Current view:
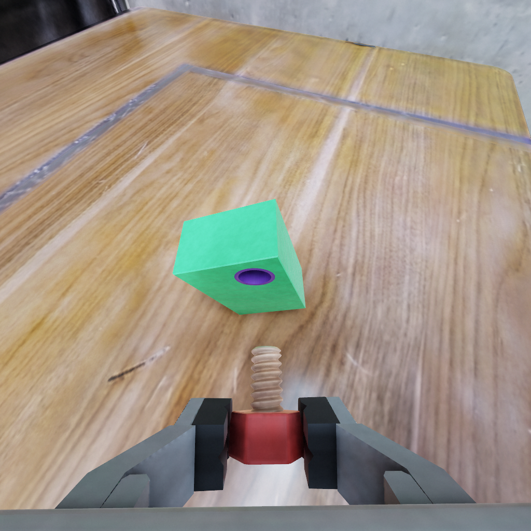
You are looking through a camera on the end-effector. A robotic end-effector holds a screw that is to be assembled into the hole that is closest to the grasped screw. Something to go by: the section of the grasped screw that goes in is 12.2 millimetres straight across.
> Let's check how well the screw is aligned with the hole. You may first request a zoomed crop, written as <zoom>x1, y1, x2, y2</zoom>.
<zoom>110, 240, 370, 500</zoom>
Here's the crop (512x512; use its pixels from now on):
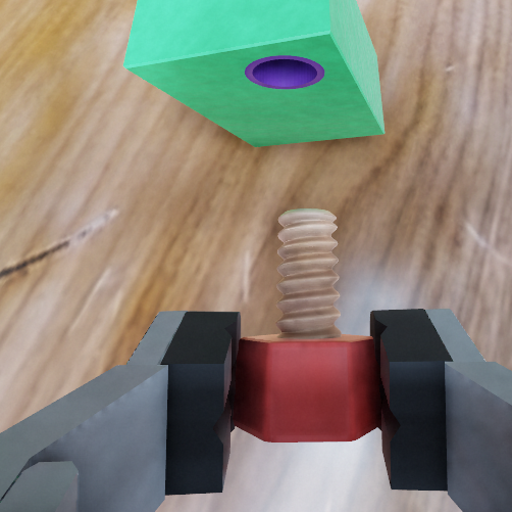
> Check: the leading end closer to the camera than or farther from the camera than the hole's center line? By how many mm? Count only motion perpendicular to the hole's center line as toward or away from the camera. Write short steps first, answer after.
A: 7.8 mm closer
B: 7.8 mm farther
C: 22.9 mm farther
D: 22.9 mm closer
Leading end at [307, 213], hole at [284, 73]
Gap along the axis ≈ 28.6 mm
Pushed straight in, it lands at [305, 87]
Its miss has a component of 13.6 px farther from the camera
Scale that way ≈ 1.74 px/mm
Offset = 13.6 / 1.74 = 7.8 mm
So: B
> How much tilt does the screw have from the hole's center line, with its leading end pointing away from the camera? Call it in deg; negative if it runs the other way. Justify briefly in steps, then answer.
Leading end at [307, 213]
30 mm back along its center line: [308, 397]
If it were straight, that would be at [309, 395]
The difference has a component of 2.9 px closer to the camera
At about 1.52 px/mm, that's 2.9 / 1.52 = 1.9 mm
Its rear end leans asin(1.9 / 30) = 4° that way, so its leading end points farther from the camera
So: +4
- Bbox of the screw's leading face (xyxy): [278, 207, 336, 218]
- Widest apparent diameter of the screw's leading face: 58 px
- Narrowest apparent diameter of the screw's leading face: 11 px
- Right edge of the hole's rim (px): [317, 73]
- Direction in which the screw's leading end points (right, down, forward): [0.00, -0.85, 0.53]
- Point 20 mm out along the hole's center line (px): [283, 163]
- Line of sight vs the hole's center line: 65 degrees
